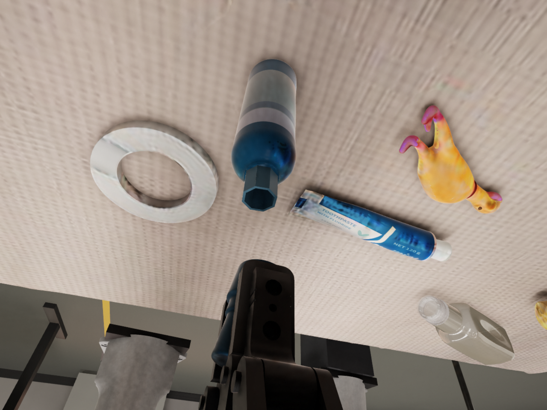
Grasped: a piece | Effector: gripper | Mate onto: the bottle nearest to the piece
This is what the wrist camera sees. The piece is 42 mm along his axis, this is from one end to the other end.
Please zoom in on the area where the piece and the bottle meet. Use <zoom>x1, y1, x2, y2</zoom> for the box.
<zoom>190, 140, 370, 320</zoom>
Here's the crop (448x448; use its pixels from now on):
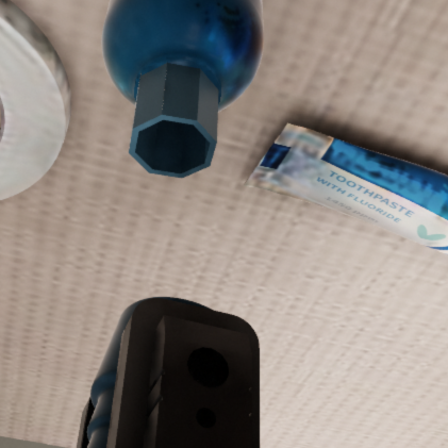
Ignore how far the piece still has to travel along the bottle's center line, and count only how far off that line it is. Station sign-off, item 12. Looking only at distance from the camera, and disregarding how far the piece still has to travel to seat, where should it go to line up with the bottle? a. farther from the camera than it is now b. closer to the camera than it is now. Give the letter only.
b
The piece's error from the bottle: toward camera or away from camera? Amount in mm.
Away from camera, 12.2 mm.
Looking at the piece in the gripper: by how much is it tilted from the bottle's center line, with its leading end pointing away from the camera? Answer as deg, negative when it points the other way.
4
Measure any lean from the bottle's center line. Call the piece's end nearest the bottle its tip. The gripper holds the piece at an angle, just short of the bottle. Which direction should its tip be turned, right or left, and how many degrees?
Left, 12 degrees
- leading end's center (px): (181, 335)
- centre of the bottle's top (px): (171, 148)
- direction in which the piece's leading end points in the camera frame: [0.24, -0.65, 0.73]
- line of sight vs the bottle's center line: 46°
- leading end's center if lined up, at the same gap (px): (156, 296)
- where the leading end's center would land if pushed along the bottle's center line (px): (192, 188)
